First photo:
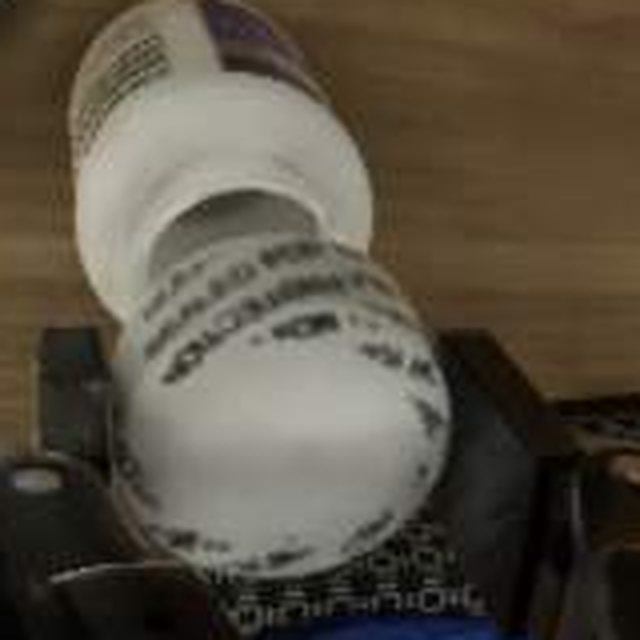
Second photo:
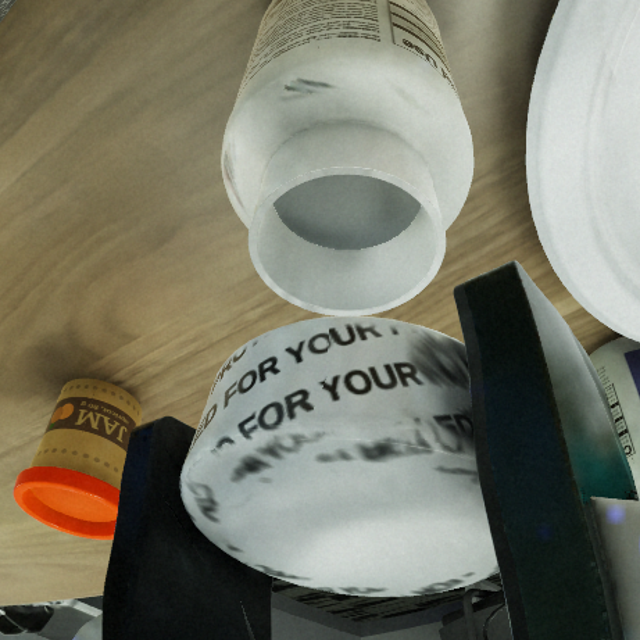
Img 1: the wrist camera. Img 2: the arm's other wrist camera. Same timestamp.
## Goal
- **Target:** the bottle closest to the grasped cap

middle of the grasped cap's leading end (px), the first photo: (268, 364)
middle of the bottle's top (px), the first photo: (243, 282)
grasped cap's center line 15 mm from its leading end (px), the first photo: (288, 442)
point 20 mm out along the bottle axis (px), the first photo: (263, 348)
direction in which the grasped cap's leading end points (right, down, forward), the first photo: [-0.01, -0.54, 0.84]
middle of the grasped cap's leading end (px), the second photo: (368, 419)
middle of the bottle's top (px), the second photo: (347, 249)
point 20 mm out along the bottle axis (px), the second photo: (347, 349)
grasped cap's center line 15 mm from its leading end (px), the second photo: (359, 522)
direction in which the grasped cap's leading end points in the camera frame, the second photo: [0.06, -0.52, 0.85]
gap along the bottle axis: 29.9 mm
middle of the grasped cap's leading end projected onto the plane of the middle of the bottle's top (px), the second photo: (364, 258)
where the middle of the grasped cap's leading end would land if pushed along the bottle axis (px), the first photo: (237, 262)
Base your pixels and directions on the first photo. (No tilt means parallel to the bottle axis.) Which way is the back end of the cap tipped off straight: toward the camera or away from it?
The back end is tipped away from the camera.
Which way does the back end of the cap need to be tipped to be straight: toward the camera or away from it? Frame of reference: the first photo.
The back end needs to be tipped toward the camera.
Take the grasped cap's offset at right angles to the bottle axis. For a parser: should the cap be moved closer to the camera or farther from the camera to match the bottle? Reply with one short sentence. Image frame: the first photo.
It should be moved farther from the camera.
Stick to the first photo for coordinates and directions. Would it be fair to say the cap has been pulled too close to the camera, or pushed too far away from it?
pulled
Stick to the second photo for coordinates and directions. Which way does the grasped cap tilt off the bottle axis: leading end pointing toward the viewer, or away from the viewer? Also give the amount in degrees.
away, 5°
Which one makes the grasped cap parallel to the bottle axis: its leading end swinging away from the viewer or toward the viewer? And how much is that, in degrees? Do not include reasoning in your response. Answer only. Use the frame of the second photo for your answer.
toward, 5°
